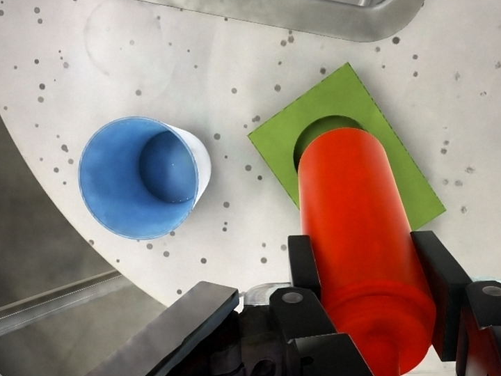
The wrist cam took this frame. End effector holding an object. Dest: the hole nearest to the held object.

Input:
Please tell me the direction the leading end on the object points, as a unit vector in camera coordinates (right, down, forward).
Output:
[-0.02, -0.57, 0.82]

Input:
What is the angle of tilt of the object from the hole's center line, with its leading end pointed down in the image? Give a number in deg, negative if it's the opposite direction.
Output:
-23.2

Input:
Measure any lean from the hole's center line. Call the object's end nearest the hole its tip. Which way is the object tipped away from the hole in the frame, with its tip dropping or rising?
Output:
rising

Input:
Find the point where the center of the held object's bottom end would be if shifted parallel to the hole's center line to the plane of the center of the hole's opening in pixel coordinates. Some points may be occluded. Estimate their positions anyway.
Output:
(337, 162)

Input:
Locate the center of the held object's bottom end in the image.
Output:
(341, 167)

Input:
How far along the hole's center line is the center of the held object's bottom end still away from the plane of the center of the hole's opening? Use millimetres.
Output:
Can't tell exactly when looking along the axis: roughly 10 to 36 mm. A side view would settle it.

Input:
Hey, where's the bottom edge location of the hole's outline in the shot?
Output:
(332, 197)

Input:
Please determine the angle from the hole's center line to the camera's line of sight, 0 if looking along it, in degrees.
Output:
4.5 deg

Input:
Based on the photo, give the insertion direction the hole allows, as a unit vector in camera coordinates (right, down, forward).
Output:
[0.09, -0.20, 0.98]

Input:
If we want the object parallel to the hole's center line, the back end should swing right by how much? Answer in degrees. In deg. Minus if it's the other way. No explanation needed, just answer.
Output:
-5.9

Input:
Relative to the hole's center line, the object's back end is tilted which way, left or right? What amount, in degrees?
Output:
Right, 5.9 deg

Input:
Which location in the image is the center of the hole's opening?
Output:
(333, 156)

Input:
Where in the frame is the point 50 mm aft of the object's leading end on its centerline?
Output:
(366, 241)

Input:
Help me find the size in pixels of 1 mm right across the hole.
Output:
2.3

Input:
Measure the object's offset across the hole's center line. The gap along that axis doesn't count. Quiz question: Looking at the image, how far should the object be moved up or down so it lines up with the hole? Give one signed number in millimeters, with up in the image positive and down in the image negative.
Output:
+2.4 mm

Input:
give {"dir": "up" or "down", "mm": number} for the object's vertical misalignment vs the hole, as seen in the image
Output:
{"dir": "down", "mm": 2.4}

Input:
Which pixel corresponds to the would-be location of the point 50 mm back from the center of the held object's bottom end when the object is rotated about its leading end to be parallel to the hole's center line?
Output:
(353, 179)
